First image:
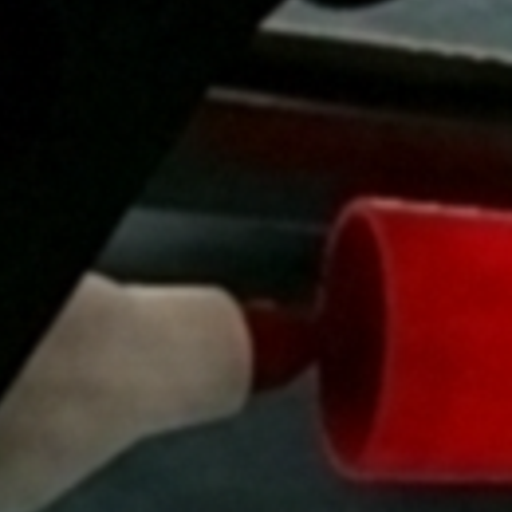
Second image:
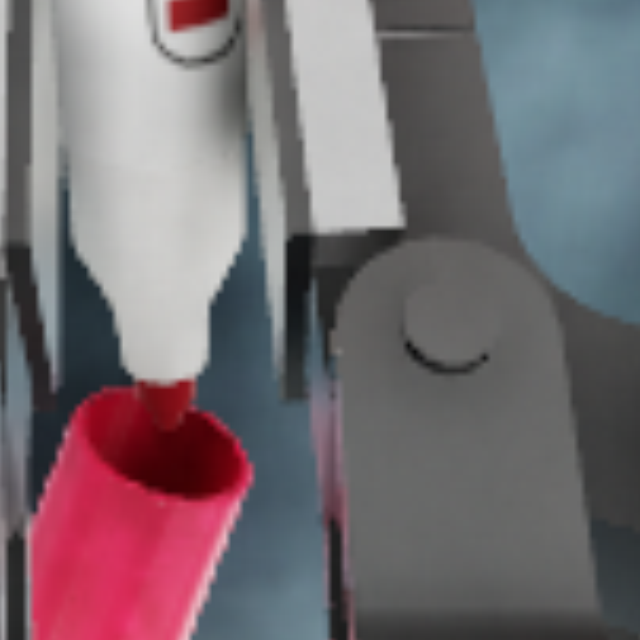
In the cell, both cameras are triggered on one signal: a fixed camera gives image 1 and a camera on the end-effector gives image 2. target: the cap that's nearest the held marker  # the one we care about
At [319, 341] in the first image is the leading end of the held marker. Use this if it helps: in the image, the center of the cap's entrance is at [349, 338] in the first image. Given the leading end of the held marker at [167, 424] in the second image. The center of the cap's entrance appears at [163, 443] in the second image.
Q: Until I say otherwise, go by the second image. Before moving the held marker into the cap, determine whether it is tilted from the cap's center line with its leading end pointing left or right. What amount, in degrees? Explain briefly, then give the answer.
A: Leading end at [167, 424]
30 mm back along its center line: [150, 78]
If it were straight, that would be at [295, 93]
The difference has a component of 139.5 px left
At about 13.79 px/mm, that's 139.5 / 13.79 = 10.1 mm
Its back end leans asin(10.1 / 30) = 20° that way, so its leading end points right
So: 20 degrees right
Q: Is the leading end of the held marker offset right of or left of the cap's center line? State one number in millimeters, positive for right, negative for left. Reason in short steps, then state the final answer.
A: Leading end at [167, 424], cap at [163, 443]
Gap along the axis ≈ 1.7 mm
Pushed straight in, it lands at [161, 441]
Its miss has a component of 2.8 px left
Scale that way ≈ 12.82 px/mm
Offset = 2.8 / 12.82 = 0.2 mm
So: -0.2
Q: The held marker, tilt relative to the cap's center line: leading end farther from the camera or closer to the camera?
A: Farther
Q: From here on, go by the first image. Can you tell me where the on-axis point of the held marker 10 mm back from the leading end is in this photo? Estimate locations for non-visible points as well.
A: [145, 360]
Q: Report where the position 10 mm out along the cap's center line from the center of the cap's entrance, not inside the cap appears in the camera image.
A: [158, 327]
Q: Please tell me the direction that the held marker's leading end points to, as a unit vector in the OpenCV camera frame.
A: [0.75, -0.15, 0.64]
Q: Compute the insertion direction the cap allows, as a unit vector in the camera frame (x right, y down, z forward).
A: [0.93, 0.02, 0.38]
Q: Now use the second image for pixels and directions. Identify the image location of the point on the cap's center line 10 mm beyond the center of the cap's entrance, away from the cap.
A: [203, 339]
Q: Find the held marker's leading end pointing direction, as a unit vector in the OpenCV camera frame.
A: [0.06, 0.92, 0.38]
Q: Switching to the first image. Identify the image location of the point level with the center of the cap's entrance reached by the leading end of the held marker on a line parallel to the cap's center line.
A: [350, 343]
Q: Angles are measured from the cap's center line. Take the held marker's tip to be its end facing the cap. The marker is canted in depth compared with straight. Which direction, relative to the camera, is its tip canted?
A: Away from the camera
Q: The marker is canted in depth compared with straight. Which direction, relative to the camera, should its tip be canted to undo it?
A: Toward the camera
